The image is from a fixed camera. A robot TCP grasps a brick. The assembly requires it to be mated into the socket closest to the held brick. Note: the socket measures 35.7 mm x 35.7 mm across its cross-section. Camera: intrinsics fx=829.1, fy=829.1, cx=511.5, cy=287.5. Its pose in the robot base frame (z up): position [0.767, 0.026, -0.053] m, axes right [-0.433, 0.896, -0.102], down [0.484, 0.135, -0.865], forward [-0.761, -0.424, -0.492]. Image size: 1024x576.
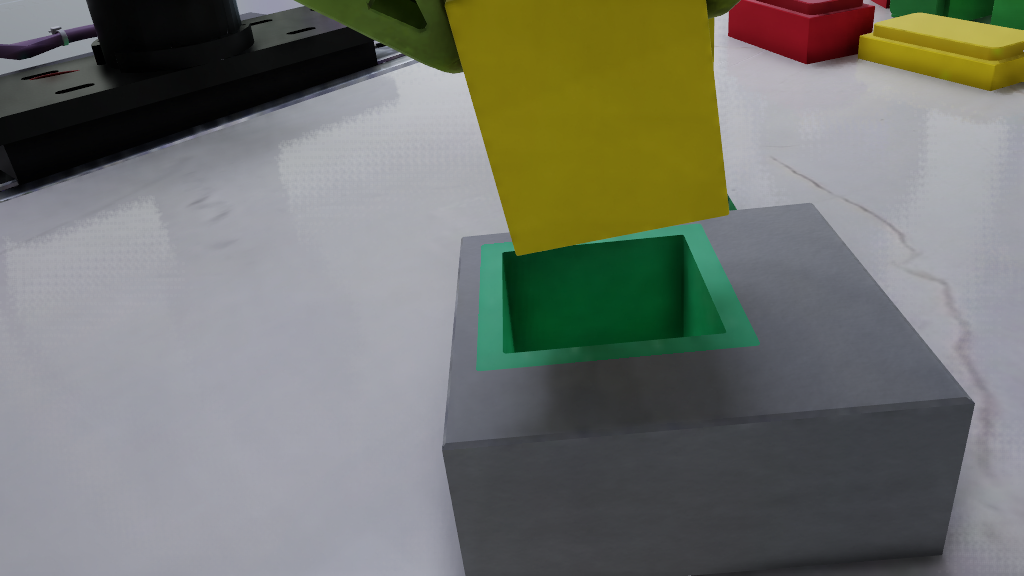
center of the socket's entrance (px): (602, 288)
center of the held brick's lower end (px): (612, 185)
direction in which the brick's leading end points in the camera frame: [0.24, 0.80, 0.55]
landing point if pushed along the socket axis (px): (617, 292)
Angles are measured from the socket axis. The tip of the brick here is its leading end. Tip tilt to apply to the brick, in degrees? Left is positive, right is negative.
+8°
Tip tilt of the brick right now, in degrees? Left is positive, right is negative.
-8°
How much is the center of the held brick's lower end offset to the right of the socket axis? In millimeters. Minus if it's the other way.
+2.6
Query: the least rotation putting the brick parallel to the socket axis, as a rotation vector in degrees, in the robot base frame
[-5, -8, 0]
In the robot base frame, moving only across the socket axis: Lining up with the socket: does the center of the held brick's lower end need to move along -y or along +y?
-y
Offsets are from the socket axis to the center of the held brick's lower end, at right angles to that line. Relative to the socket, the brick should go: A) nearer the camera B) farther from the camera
B
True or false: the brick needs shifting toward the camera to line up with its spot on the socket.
False
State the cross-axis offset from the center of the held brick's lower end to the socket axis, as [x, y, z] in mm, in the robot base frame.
[-0.8, -3.1, 0.0]
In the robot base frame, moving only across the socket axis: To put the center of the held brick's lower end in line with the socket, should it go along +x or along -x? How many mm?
-x, 0.8 mm
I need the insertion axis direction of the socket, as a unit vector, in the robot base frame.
[0.00, 0.00, -1.00]
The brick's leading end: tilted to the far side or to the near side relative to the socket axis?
far side
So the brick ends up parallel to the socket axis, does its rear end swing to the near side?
no
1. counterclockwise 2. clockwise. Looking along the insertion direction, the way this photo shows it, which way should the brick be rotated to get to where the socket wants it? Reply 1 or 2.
1
